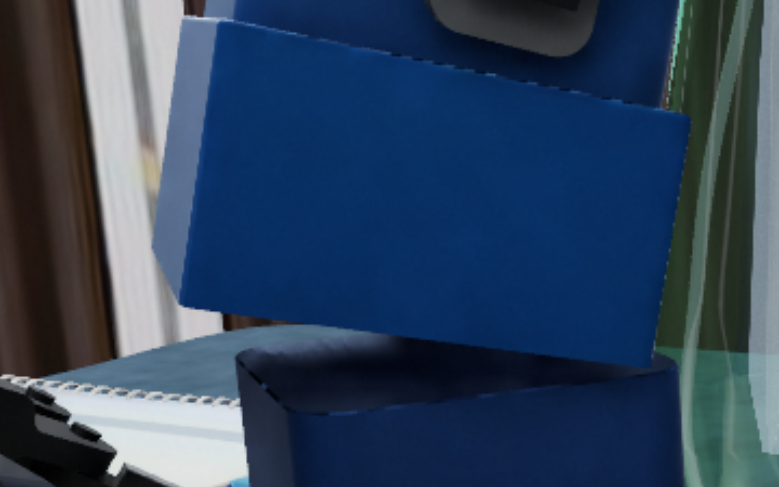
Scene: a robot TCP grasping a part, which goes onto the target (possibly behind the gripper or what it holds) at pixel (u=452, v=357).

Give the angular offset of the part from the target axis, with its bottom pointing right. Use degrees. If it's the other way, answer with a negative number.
-13

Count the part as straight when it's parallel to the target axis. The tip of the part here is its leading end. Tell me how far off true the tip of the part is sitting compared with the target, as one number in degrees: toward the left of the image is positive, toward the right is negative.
13°

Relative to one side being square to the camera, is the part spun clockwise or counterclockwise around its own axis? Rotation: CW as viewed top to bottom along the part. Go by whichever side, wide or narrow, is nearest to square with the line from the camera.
Counterclockwise

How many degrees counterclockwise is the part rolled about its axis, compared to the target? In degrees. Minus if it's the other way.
-3

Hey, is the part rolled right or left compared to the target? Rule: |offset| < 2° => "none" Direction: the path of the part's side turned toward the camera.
Left

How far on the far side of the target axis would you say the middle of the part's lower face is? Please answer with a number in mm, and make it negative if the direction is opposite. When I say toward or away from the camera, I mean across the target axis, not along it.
-6.3

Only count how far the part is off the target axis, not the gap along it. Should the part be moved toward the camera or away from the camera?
away from the camera

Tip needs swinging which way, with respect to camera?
Away from the camera.

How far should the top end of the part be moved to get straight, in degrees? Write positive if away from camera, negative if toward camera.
-2°

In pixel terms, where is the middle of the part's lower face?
[390, 305]

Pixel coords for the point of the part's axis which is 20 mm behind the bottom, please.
[410, 175]

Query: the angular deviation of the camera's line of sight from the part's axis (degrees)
83

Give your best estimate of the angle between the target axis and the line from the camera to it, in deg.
79

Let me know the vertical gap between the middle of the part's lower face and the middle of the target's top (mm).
10.0

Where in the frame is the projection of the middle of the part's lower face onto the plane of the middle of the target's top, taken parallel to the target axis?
[396, 369]
